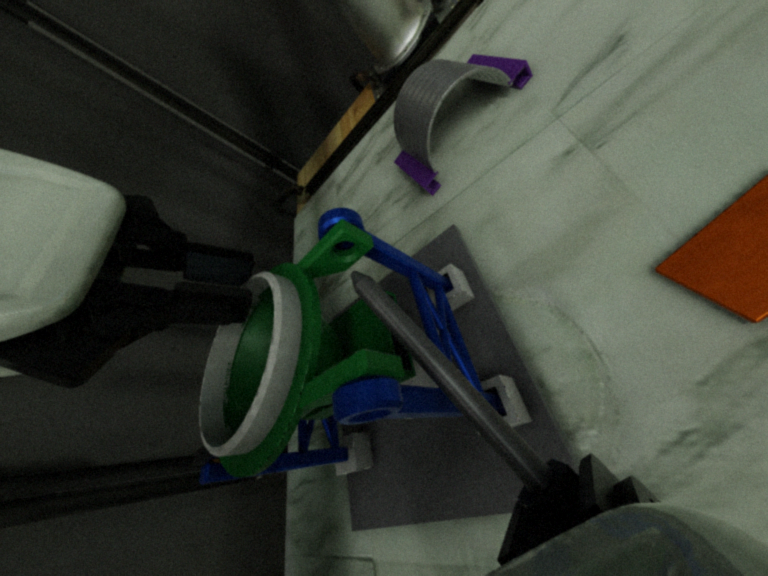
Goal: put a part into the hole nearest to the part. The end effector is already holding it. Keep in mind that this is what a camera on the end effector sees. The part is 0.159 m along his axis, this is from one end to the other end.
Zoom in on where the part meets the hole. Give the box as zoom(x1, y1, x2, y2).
zoom(310, 220, 410, 320)
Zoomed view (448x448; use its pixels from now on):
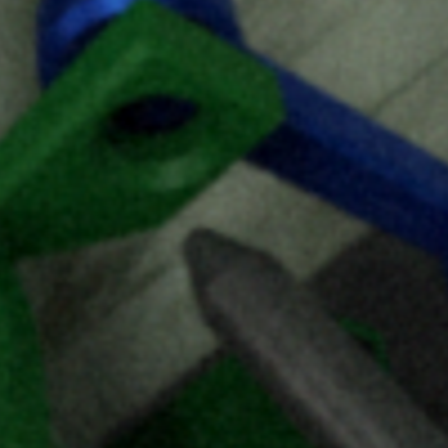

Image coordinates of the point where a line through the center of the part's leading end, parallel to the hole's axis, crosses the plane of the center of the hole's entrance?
[181, 167]

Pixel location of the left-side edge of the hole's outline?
[95, 152]

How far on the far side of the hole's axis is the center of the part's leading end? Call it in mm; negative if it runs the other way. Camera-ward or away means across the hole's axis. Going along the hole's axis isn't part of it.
5.1

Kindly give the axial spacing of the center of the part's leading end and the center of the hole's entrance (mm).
12.1 mm

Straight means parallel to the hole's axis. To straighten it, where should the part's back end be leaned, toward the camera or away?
It should be leaned toward the camera.

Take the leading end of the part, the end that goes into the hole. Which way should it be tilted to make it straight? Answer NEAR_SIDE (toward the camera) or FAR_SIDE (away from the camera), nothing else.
FAR_SIDE

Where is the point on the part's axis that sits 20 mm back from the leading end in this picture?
[292, 347]

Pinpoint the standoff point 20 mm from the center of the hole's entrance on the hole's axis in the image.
[178, 266]

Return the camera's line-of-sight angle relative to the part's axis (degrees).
61 degrees

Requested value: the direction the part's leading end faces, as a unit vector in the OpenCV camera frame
[-0.64, -0.68, 0.37]

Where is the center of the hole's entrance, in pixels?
[159, 143]

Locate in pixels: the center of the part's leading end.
[193, 237]
